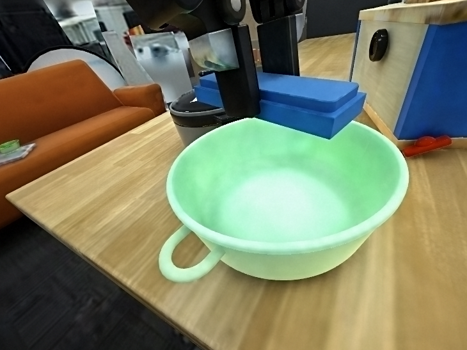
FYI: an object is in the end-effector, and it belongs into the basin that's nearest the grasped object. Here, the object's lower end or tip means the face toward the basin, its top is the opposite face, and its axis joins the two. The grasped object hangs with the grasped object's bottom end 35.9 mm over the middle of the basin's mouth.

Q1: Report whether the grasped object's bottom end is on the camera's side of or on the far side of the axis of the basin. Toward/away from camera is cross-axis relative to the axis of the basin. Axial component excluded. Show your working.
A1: Lower end at (264, 106), basin at (273, 153)
Gap along the axis ≈ 35.9 mm
Pushed straight in, it lands at (269, 157)
Its miss has a component of 3.9 px towards the camera
Scale that way ≈ 0.74 px/mm
Offset = 3.9 / 0.74 = 5.3 mm
Final answer: camera's side
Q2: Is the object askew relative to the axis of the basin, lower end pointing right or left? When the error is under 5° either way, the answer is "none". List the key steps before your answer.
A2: Lower end at (264, 106)
10 mm back along its center line: (264, 88)
If it were straight, that would be at (263, 88)
The difference has a component of 0.9 px right
At about 1.81 px/mm, that's 0.9 / 1.81 = 0.5 mm
Its top leans asin(0.5 / 10) = 3° that way, so its lower end points left
Final answer: none
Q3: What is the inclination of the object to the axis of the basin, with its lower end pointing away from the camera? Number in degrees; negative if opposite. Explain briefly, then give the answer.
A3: If it were straight, the object would be seen about 72° from end-on
It's seen about 69° from end-on
Its top leans 72 - 69 = 3° towards the camera, so its lower end points away from the camera
Final answer: 3
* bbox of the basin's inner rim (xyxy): [171, 113, 399, 242]
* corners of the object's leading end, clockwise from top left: (196, 101), (230, 87), (361, 112), (329, 140)
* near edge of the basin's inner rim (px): (281, 242)
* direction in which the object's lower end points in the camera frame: [0.11, 0.76, 0.64]
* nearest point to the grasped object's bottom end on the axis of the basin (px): (270, 102)
